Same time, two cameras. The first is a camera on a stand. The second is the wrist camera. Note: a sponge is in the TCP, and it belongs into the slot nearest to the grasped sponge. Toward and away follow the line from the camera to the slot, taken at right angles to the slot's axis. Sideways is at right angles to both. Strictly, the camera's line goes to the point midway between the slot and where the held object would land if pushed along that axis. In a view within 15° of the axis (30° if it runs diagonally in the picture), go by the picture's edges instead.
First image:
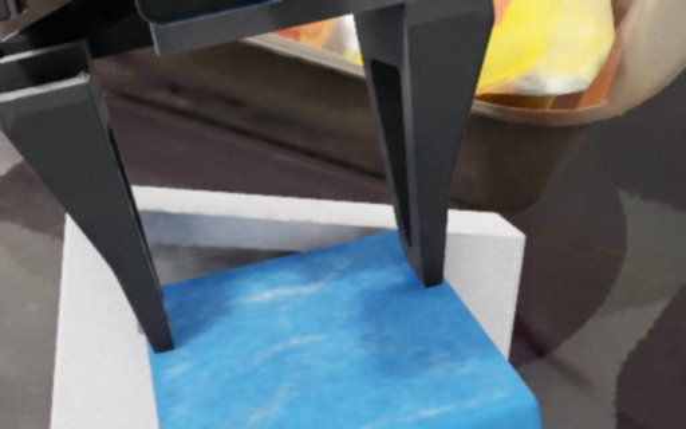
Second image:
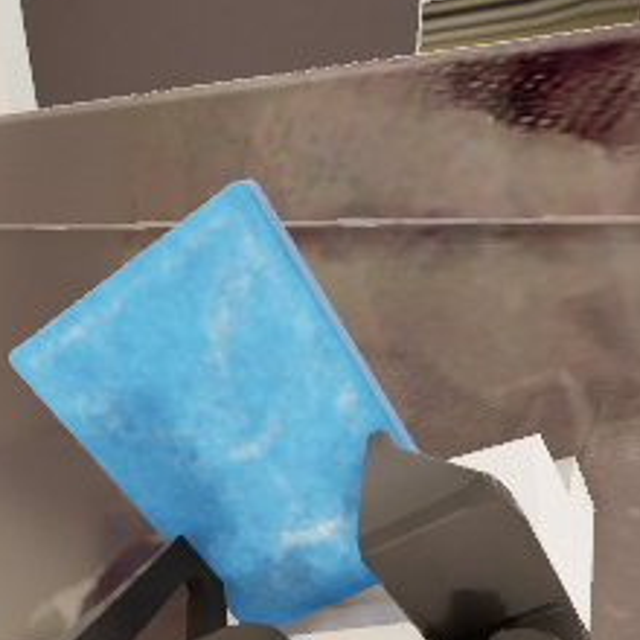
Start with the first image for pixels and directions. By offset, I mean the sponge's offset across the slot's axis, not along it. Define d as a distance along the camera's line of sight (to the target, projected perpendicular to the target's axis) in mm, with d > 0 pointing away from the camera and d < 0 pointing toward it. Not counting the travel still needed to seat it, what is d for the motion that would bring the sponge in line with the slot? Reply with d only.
2
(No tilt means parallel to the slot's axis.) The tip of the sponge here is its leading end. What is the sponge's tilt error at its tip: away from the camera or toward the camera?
The tip is off by 5° toward the camera.
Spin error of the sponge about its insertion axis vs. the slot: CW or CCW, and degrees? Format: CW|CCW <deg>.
CCW 18
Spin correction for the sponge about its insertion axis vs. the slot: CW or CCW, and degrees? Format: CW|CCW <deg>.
CW 18
